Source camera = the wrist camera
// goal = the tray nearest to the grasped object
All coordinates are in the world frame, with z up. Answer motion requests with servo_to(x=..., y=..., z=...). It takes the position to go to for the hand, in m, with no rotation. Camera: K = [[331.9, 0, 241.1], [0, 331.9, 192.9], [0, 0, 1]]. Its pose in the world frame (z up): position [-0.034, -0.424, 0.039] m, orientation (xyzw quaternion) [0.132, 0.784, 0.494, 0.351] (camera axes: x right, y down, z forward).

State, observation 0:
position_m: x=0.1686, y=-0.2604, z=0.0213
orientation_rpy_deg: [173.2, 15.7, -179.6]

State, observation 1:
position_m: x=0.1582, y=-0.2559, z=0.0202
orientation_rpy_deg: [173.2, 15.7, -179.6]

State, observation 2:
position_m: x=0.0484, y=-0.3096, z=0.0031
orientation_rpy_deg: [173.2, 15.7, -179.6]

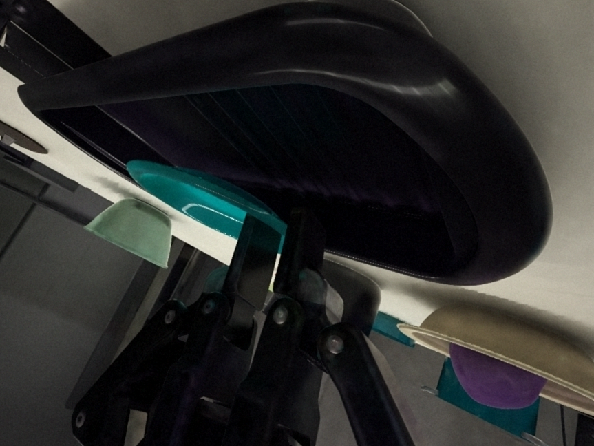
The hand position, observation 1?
x=0.1582, y=-0.2559, z=0.0202
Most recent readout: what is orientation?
[173.2, 15.7, -179.6]
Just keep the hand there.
servo_to(x=0.0484, y=-0.3096, z=0.0031)
